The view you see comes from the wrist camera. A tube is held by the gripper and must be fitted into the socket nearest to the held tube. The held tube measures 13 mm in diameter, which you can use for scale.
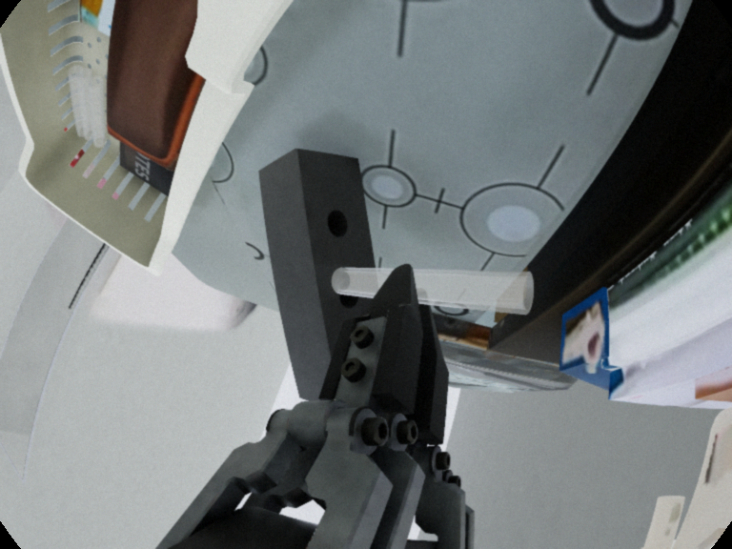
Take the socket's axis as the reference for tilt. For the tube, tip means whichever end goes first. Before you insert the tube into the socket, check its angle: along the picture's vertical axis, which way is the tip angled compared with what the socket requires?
Up

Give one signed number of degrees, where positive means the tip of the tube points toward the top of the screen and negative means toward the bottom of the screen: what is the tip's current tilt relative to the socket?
5

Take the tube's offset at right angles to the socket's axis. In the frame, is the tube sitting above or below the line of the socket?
Above

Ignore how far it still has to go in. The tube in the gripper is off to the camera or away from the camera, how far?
To the camera, 6.4 mm.

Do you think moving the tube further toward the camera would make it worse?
Yes

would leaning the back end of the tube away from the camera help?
yes

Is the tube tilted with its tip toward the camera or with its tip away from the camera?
It's tilted 7° with its tip away from the camera.
